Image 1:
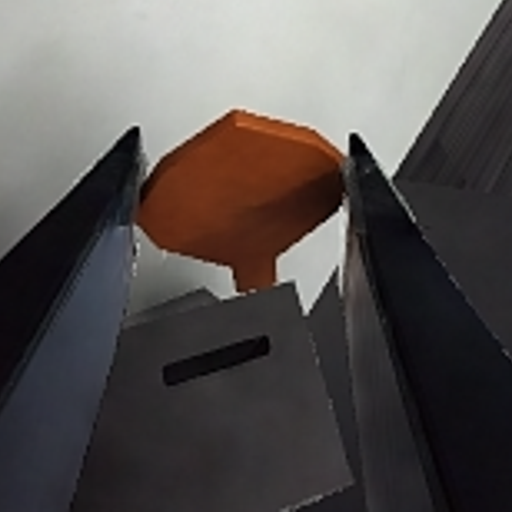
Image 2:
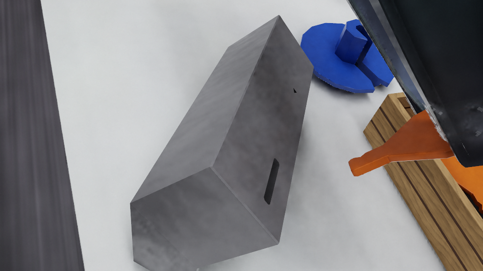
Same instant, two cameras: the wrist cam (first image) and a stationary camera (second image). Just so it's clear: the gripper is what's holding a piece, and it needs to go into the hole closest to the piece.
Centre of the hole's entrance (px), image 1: (218, 359)
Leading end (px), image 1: (256, 282)
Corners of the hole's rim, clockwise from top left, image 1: (161, 366), (267, 333), (272, 353), (164, 387)
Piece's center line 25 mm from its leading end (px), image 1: (248, 224)
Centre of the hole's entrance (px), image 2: (272, 180)
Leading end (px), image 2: (350, 169)
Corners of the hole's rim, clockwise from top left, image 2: (274, 157), (279, 163), (269, 206), (263, 198)
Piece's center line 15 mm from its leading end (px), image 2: (394, 150)
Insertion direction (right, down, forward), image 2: [-0.78, 0.38, 0.50]
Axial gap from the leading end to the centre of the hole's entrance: 29 mm
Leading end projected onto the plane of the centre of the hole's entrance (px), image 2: (278, 195)
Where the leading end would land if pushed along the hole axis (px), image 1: (227, 327)
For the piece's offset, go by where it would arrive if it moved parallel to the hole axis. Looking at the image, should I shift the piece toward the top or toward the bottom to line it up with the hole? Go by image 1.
Shift it toward the bottom of the image.
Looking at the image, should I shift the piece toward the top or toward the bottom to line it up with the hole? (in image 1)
Shift it toward the bottom of the image.
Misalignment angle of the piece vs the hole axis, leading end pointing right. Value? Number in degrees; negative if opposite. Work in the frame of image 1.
+15
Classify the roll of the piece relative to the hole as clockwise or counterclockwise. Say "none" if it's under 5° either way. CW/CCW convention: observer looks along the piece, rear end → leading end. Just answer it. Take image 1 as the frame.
Clockwise
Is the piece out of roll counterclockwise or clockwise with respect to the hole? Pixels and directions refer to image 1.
Clockwise
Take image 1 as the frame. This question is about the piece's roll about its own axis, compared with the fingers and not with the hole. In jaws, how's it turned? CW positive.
-12°
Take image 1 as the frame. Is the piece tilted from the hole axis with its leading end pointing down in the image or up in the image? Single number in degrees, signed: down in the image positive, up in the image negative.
+1
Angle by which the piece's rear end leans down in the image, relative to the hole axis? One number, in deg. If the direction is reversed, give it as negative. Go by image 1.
-1
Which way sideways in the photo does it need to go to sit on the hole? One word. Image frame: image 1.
left
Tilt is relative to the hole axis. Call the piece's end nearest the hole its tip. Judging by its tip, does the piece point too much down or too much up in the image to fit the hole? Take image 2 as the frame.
down
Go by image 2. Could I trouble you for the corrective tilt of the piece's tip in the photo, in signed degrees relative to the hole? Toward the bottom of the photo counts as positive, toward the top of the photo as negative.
-3°
